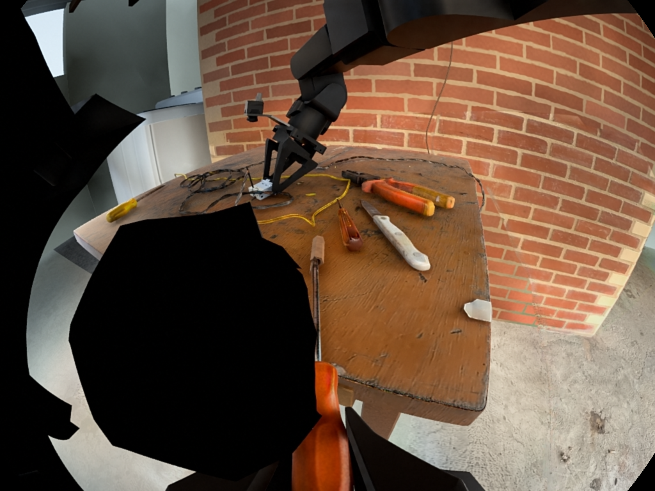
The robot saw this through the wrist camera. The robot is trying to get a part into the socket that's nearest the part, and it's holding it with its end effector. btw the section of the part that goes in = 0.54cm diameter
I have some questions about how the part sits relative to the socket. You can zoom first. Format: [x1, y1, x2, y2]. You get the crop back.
[280, 220, 380, 320]
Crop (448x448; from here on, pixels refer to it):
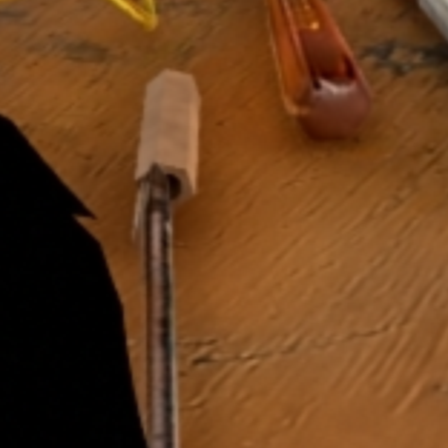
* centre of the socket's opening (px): (165, 187)
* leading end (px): (154, 163)
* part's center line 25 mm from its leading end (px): (156, 247)
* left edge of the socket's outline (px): (148, 185)
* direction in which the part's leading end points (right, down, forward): [-0.05, -0.53, 0.84]
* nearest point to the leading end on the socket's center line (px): (164, 196)
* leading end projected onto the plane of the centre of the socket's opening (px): (155, 154)

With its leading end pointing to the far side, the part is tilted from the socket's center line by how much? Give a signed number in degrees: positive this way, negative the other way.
-1

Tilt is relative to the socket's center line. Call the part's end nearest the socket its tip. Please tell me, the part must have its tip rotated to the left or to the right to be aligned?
To the right.

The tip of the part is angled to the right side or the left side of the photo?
It is angled to the left side.

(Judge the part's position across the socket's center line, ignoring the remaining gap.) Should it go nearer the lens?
No

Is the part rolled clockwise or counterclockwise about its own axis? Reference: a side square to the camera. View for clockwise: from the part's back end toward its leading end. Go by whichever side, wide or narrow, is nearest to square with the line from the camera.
clockwise
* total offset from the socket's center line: 7.7 mm
